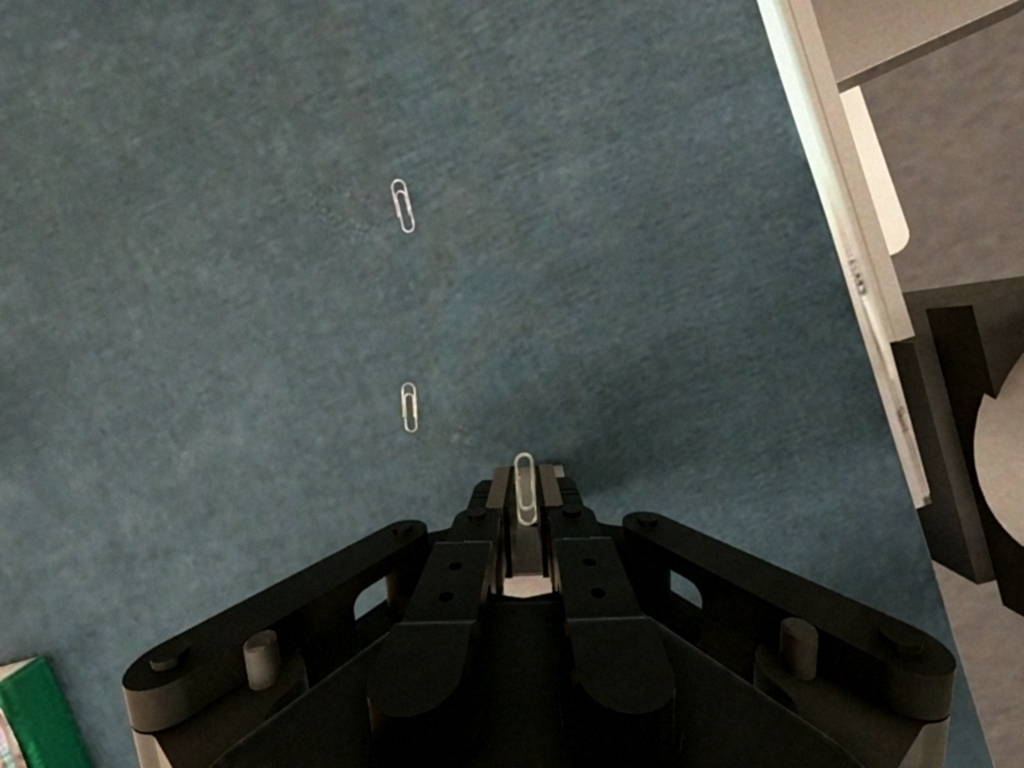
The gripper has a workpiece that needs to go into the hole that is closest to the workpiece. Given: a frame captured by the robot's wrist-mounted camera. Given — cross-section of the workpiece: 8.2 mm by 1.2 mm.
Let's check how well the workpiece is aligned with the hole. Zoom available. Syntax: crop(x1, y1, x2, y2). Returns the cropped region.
crop(450, 460, 580, 590)
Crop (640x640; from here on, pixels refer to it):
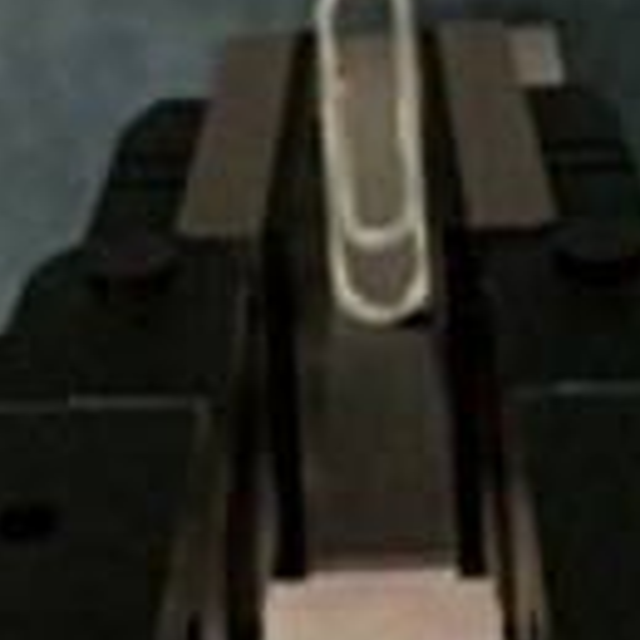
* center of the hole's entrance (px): (464, 317)
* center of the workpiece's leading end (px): (385, 318)
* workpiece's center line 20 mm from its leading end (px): (372, 73)
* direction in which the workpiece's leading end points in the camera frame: [0.05, 0.98, 0.17]
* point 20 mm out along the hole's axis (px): (445, 68)
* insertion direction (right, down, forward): [0.08, 0.99, 0.09]
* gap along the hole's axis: 1 mm
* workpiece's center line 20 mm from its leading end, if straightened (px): (365, 66)
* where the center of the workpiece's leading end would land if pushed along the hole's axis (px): (386, 335)
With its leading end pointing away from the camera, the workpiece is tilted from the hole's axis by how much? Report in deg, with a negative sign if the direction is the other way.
5
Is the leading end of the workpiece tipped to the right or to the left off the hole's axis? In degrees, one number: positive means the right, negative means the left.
-2
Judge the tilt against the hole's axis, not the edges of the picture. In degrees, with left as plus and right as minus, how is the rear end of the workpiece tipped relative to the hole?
-2°
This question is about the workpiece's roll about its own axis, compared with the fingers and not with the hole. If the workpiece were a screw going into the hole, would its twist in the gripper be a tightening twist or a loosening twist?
It would be a loosening twist of 16 degrees.
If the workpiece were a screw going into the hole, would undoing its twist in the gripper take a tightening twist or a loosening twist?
It would take a tightening twist of 16 degrees.
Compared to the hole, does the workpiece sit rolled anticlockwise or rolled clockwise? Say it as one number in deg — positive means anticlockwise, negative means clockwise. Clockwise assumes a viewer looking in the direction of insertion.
17
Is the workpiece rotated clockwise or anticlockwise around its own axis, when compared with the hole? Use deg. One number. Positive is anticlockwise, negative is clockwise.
17
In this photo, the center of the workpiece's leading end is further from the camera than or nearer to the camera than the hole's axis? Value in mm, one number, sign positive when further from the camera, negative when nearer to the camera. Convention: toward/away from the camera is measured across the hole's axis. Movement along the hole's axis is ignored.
-2
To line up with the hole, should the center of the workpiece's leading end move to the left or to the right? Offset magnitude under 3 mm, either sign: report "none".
right
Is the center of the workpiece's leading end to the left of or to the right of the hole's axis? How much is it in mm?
left, 6 mm
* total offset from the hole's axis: 7 mm
